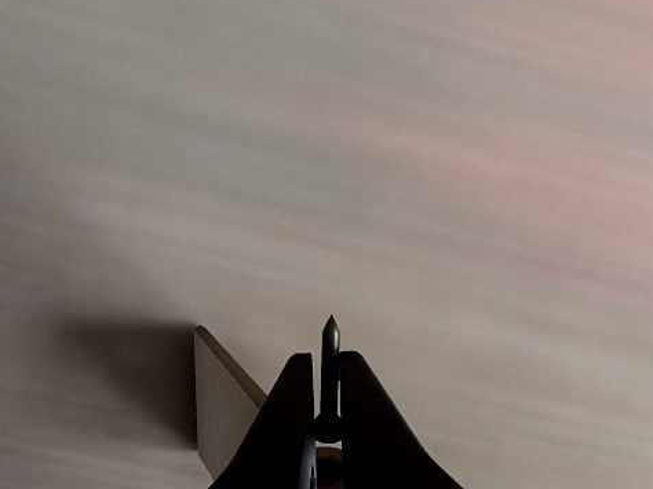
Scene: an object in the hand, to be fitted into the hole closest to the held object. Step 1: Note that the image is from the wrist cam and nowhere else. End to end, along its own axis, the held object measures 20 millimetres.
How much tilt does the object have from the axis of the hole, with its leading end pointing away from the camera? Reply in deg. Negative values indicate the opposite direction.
-1.4
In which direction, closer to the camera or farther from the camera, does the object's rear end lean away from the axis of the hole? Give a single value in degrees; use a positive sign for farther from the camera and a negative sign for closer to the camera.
1.4
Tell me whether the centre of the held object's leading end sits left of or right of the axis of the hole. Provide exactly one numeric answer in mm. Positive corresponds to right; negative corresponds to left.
0
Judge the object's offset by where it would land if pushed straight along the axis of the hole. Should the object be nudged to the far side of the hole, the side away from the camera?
Yes
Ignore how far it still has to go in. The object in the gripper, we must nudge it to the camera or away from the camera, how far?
Away from the camera, 2 mm.
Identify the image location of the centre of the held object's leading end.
(328, 431)
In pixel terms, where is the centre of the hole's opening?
(324, 471)
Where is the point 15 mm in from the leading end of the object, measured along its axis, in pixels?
(330, 344)
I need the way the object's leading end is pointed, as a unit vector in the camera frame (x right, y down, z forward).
[-0.03, 0.97, 0.23]
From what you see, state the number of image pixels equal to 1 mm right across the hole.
6.2
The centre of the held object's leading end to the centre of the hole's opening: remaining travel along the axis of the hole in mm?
9 mm
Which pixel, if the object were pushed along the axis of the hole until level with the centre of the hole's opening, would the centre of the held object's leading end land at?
(327, 480)
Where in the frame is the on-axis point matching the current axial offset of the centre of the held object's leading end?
(325, 424)
